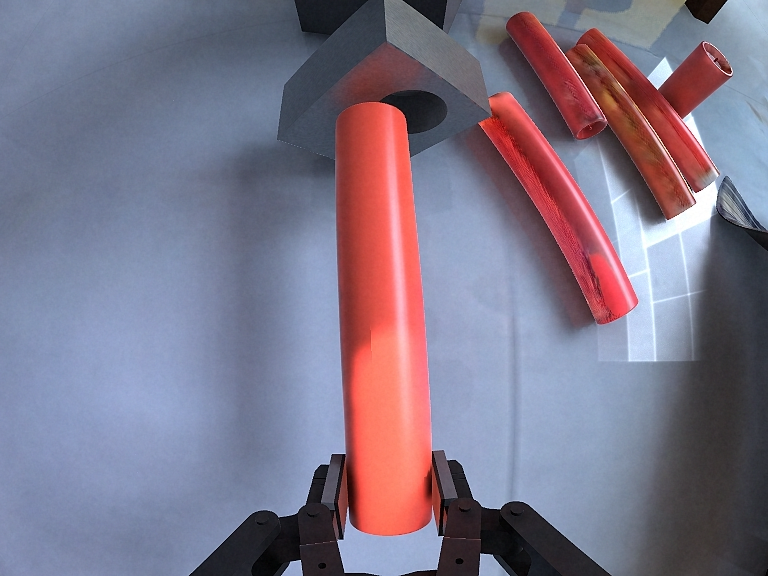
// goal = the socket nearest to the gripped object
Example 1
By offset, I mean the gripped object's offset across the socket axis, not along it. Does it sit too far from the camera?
No.
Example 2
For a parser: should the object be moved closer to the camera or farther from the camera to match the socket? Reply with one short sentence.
It should be moved farther from the camera.
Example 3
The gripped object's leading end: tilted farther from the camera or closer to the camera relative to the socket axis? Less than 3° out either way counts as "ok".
ok
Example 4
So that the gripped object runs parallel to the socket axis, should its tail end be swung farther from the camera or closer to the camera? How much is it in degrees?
0°
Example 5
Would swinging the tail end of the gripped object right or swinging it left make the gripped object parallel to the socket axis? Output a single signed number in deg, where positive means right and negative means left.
-1
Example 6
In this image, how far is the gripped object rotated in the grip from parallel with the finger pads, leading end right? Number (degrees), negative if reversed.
0
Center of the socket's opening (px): (410, 113)
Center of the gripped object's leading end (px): (370, 122)
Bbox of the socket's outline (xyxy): [373, 90, 447, 133]
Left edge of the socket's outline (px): (373, 115)
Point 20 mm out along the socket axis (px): (412, 141)
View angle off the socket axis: 52°
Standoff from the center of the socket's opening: 12.3 mm
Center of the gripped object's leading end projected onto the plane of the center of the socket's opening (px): (370, 106)
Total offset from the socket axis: 24.1 mm
